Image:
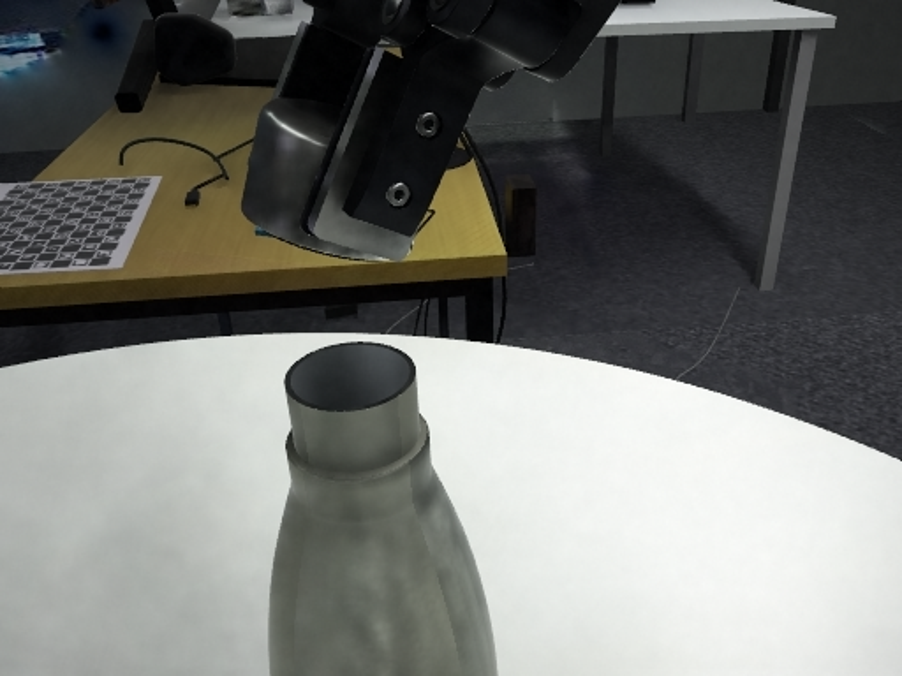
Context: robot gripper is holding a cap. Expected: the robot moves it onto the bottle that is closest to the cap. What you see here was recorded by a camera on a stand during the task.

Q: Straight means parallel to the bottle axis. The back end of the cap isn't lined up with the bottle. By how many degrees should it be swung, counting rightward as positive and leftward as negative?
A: -19.4°
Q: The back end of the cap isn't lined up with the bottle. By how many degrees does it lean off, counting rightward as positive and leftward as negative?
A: +19.4°
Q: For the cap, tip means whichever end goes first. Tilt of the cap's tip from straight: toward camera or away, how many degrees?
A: Toward, 5.9°
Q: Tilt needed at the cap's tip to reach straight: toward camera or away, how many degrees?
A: Away, 5.9°
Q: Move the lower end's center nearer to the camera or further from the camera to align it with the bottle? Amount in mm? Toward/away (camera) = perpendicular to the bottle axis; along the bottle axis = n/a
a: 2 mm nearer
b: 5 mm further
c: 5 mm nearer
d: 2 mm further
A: c
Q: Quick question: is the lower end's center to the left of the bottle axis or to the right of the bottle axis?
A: Left
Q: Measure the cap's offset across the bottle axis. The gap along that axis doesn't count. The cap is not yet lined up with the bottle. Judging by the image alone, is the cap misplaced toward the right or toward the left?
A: Toward the left
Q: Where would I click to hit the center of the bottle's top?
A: [350, 374]
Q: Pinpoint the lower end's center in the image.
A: [326, 233]
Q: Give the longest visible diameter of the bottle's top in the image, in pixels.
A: 132
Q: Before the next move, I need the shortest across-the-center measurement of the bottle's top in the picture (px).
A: 69
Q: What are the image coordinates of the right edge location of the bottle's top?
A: [416, 366]
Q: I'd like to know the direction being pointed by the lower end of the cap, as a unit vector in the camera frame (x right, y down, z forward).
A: [-0.28, 0.90, 0.34]
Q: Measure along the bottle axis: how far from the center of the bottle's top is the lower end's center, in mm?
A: 35 mm
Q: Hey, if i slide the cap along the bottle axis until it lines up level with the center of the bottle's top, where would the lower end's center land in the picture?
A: [341, 363]
